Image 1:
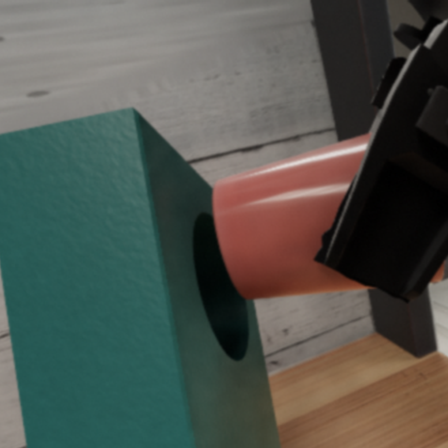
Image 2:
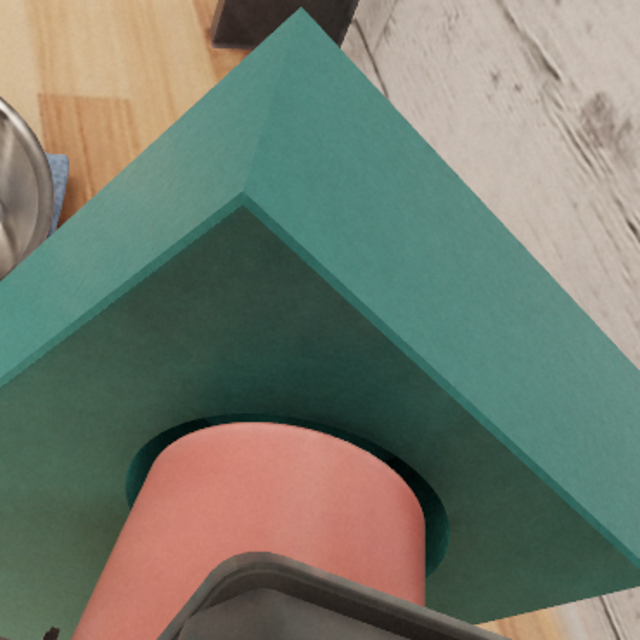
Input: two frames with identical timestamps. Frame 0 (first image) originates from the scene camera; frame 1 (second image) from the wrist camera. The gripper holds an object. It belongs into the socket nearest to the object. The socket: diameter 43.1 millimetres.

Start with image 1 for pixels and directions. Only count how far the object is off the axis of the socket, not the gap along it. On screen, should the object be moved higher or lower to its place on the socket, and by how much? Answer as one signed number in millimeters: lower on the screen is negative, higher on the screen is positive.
-12.0 mm

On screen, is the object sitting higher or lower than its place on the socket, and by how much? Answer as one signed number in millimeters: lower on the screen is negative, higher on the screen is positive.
+12.0 mm

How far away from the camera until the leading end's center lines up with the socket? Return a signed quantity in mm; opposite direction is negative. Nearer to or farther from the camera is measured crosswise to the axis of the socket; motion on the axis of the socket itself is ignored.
5.8

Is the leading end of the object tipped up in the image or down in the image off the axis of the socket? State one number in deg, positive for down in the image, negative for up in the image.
0
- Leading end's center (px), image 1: (234, 241)
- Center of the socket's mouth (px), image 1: (224, 287)
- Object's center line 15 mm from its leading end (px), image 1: (288, 230)
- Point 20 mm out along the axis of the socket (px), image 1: (292, 273)
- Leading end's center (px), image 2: (282, 510)
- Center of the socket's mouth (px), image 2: (280, 521)
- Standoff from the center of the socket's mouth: 7.4 mm
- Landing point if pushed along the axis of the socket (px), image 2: (292, 461)
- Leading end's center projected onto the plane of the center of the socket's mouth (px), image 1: (207, 246)
